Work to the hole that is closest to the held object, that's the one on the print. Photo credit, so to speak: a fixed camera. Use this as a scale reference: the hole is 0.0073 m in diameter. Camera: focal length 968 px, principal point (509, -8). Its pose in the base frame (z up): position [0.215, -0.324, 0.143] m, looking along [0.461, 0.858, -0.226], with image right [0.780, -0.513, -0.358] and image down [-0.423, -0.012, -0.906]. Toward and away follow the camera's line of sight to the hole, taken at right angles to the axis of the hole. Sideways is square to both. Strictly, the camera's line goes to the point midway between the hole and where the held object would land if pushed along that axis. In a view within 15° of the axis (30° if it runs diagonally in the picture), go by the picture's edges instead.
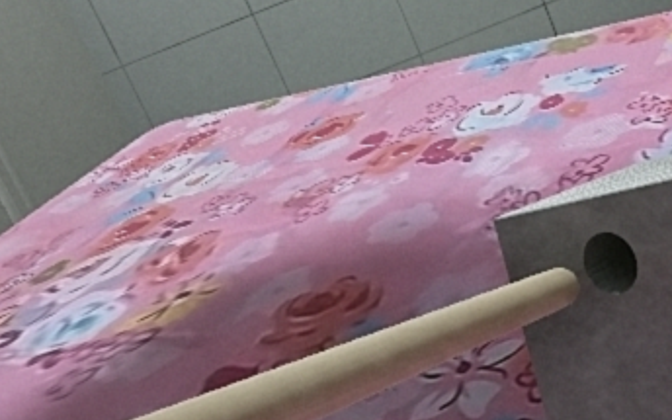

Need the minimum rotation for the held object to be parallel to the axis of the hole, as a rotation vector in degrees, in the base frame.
[2, -3, 0]

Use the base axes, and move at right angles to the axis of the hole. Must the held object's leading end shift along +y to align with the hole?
no

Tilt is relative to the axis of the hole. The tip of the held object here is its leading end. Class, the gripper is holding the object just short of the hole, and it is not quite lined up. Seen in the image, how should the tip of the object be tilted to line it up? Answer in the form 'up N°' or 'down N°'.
up 3°

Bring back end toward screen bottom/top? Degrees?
Toward screen bottom, 3°

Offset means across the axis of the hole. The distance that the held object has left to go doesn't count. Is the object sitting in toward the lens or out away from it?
out

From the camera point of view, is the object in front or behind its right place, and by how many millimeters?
Behind, 5.9 mm

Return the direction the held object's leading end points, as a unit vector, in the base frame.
[0.82, 0.39, -0.42]

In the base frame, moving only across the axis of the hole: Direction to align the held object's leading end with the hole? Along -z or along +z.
+z

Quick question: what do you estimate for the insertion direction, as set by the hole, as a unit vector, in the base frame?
[0.84, 0.41, -0.36]
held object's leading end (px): (567, 284)
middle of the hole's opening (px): (609, 263)
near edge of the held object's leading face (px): (580, 277)
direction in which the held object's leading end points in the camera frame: [0.59, 0.03, 0.81]
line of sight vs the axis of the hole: 34°
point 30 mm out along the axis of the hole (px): (454, 347)
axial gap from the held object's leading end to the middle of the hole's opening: 1.6 mm
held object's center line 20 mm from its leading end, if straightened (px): (466, 338)
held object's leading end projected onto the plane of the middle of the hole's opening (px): (573, 280)
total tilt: 4°
